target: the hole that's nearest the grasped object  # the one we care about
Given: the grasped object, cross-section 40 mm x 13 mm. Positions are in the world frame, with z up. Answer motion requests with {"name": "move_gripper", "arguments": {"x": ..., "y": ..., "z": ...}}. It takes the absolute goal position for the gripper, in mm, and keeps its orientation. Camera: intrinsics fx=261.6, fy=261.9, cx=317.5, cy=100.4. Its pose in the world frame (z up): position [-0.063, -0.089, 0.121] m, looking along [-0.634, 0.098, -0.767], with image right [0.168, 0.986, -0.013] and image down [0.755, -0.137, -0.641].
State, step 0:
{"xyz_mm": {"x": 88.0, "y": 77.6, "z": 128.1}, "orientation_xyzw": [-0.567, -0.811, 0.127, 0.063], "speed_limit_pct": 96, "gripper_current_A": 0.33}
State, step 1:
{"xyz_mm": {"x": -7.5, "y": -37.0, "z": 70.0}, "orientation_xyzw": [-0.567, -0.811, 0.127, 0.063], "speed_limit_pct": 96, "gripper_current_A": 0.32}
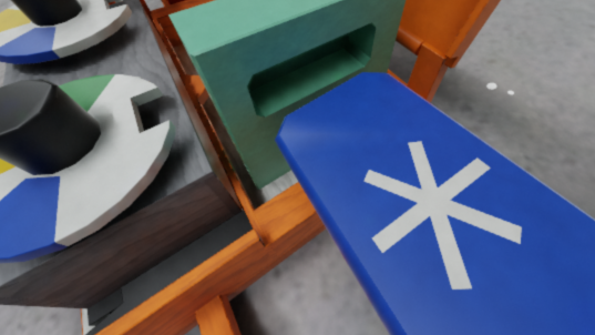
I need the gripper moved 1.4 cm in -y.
{"name": "move_gripper", "arguments": {"x": -7.5, "y": -51.0, "z": 70.0}}
